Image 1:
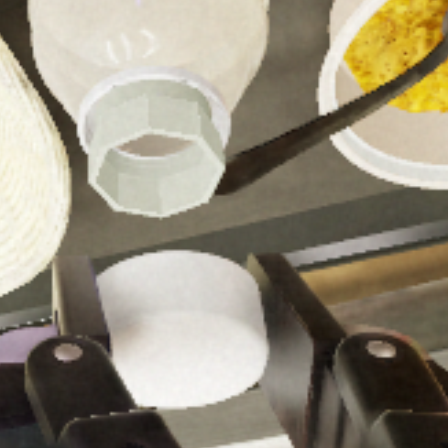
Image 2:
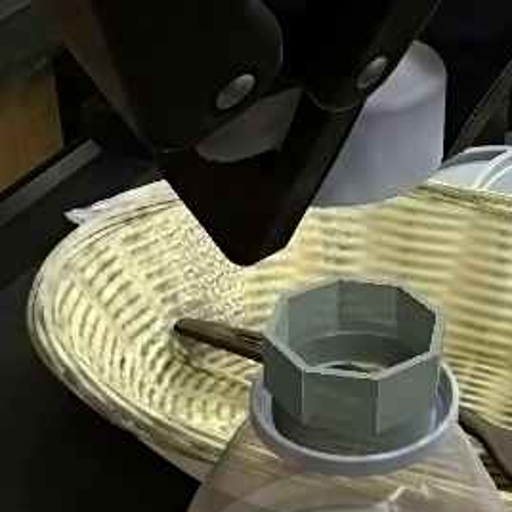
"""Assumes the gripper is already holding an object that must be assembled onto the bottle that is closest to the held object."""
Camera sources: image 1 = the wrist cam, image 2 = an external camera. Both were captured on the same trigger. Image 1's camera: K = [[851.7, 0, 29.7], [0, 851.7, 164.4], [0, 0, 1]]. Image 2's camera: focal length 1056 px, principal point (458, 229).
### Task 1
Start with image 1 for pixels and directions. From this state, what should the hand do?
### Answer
Shift the object 0.8 mm left and 5.6 mm towards the camera. Then push it straight on.

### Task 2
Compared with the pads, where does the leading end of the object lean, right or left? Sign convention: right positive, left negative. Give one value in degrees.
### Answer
3
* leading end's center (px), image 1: (170, 303)
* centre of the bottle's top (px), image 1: (156, 175)
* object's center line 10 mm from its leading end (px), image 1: (174, 348)
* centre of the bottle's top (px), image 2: (356, 322)
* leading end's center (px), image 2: (323, 149)
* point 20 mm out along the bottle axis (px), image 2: (358, 210)
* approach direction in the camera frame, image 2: [-0.07, 0.86, 0.50]
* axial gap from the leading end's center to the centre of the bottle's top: 28.4 mm
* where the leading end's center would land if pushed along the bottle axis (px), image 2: (323, 313)
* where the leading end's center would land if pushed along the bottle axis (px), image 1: (161, 192)

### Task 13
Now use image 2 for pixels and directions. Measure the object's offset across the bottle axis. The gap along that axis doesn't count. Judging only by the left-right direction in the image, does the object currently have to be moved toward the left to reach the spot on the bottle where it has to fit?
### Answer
No

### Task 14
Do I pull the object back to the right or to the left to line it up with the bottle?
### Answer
right
